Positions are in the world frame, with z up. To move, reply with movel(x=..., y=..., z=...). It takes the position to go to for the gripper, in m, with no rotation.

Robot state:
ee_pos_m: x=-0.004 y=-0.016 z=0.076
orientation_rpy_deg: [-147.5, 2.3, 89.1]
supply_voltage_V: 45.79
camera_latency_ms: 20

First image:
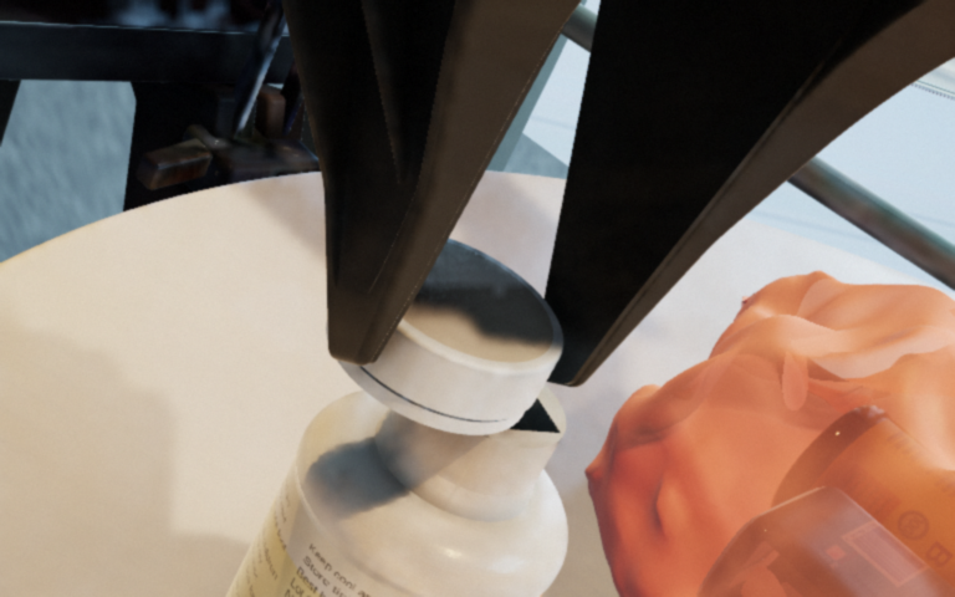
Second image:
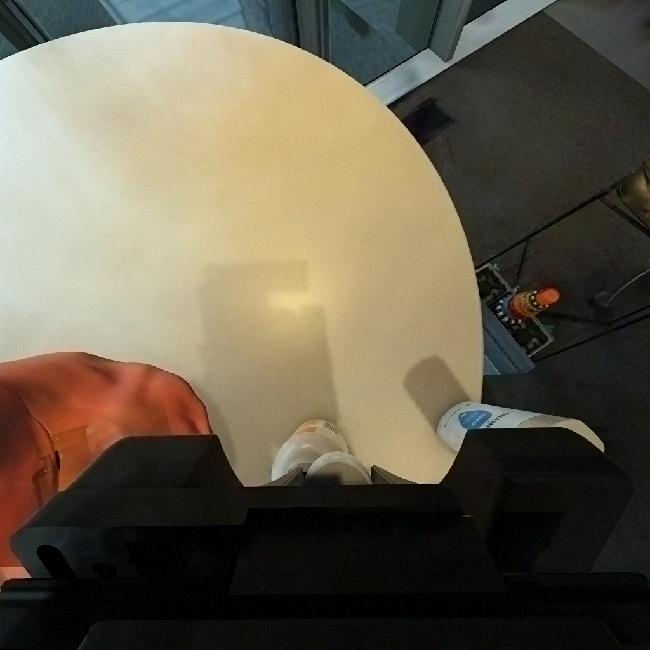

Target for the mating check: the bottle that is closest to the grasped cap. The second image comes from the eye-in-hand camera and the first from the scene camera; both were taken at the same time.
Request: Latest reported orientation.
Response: [-147.5, 2.3, 89.1]
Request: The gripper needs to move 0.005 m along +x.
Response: movel(x=0.001, y=-0.016, z=0.076)
